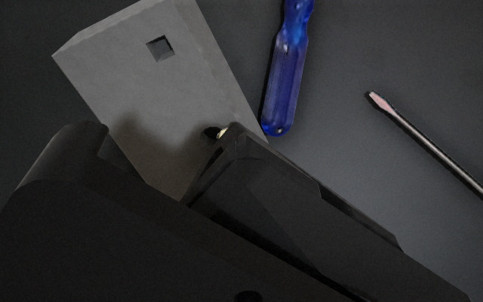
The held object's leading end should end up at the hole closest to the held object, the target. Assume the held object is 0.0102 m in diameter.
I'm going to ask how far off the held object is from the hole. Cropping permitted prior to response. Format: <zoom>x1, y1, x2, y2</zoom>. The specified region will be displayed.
<zoom>180, 70, 290, 180</zoom>
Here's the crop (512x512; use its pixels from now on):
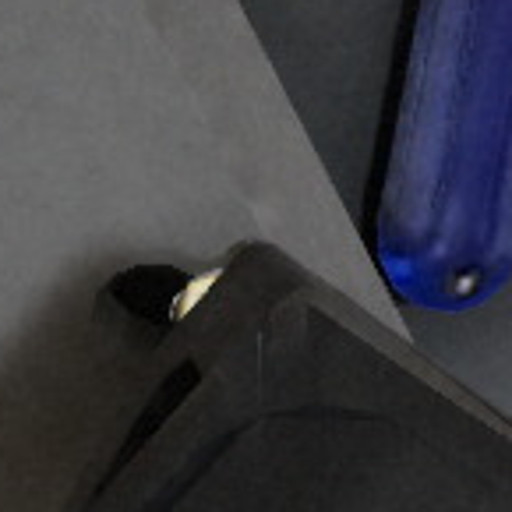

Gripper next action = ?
Tilt the held object's tail end 4° left and 2° toward the camera, pivoting on its leading end. Shift the held object 5.9 mm left and 2.7 mm away from the camera. Then push it straight in.

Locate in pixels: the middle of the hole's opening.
(157, 320)

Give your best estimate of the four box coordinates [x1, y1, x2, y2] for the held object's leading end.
[170, 260, 291, 357]

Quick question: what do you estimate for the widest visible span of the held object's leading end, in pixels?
122 px

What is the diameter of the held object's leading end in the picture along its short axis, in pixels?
97 px

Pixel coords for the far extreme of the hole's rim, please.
(148, 373)

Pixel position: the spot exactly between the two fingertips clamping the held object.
(242, 318)

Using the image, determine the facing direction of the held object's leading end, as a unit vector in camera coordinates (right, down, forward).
[0.00, -0.61, 0.80]

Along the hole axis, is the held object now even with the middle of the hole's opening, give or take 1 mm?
yes

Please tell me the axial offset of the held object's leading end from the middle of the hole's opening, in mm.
0.6 mm

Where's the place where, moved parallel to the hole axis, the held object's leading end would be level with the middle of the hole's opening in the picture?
(231, 305)

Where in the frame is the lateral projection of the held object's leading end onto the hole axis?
(156, 324)
